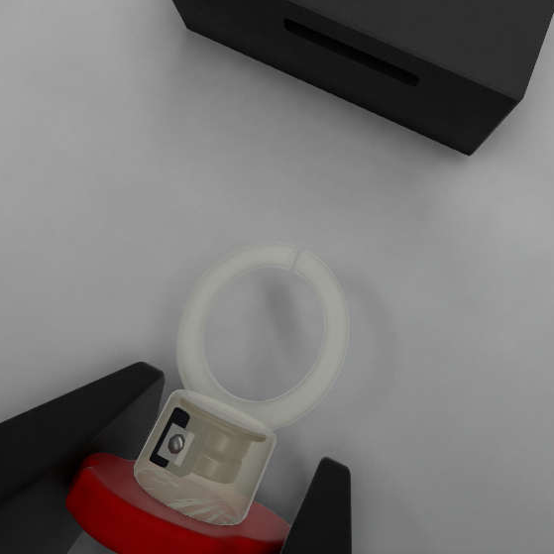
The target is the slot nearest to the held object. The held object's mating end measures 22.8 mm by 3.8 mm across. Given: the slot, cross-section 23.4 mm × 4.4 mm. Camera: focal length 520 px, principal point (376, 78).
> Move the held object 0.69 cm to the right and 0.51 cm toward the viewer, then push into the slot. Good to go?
No. That move goes the wrong way. Tilt the held object's rear end 5.1° away from the viewer, pivoting on its leading end. Roll it 7.9° clockwise, as seen from its rear end. Shift the held object 0.69 cm to the left and 0.51 cm toward the viewer. Then slide it straight in.
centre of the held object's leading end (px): (301, 248)
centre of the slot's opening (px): (350, 52)
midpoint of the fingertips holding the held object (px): (228, 437)
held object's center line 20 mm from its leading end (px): (231, 399)
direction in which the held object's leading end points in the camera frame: [0.37, -0.80, 0.47]
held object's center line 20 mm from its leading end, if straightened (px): (228, 395)
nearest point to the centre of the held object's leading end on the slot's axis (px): (258, 224)
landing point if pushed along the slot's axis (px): (382, 83)
